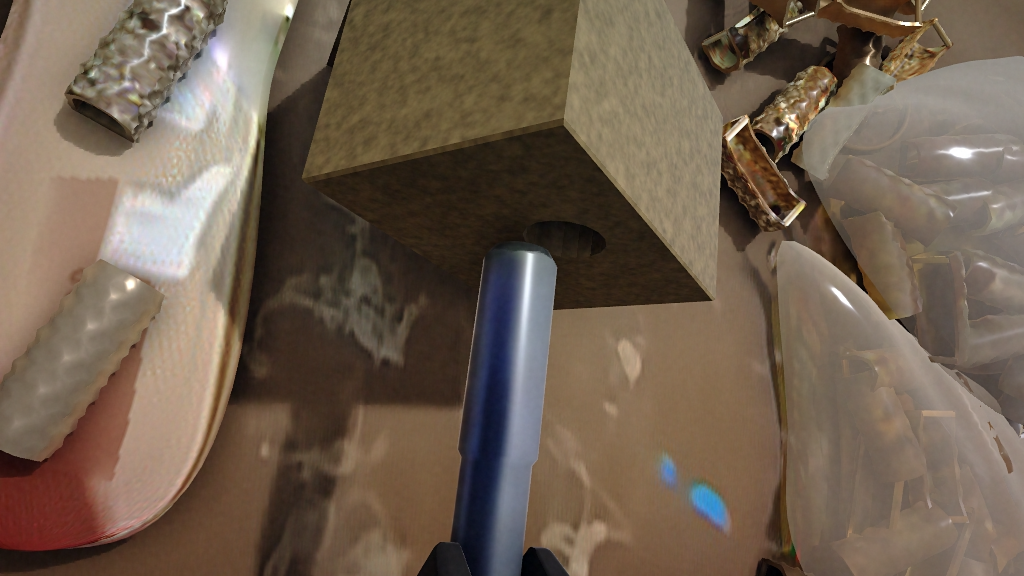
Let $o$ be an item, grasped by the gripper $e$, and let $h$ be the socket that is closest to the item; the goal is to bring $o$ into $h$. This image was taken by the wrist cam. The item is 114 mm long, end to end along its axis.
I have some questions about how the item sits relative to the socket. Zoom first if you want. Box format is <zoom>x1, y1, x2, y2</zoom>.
<zoom>350, 90, 790, 530</zoom>
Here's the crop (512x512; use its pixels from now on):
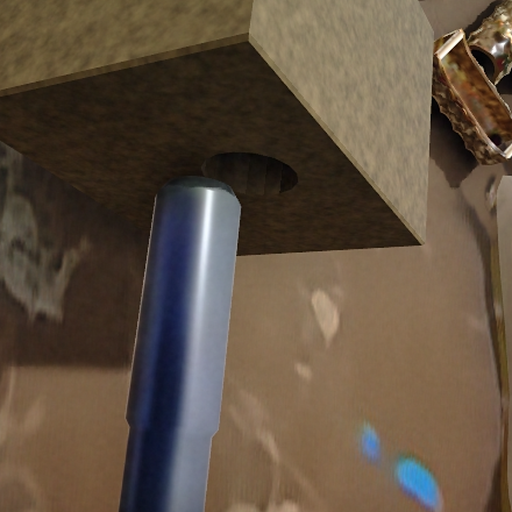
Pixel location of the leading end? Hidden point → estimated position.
(200, 186)
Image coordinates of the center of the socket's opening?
(249, 174)
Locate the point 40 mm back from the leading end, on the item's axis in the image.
(166, 466)
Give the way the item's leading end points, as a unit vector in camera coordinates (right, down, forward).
[0.12, -0.96, 0.23]
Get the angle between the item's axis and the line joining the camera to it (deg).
73°
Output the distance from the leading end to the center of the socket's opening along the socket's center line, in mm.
3.1 mm
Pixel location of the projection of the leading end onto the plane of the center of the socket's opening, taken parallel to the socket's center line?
(203, 167)
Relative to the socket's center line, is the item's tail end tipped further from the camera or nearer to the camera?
further
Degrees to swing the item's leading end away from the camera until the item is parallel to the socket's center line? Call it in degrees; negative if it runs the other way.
6
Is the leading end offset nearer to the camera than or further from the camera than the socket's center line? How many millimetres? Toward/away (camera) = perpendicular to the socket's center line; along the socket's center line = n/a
nearer, 0.4 mm
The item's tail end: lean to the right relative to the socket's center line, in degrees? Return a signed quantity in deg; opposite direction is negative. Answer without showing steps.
1
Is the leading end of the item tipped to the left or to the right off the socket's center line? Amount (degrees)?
left, 1°
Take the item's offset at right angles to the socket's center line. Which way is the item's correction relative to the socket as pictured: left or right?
Right
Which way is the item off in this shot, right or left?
It's off to the left.
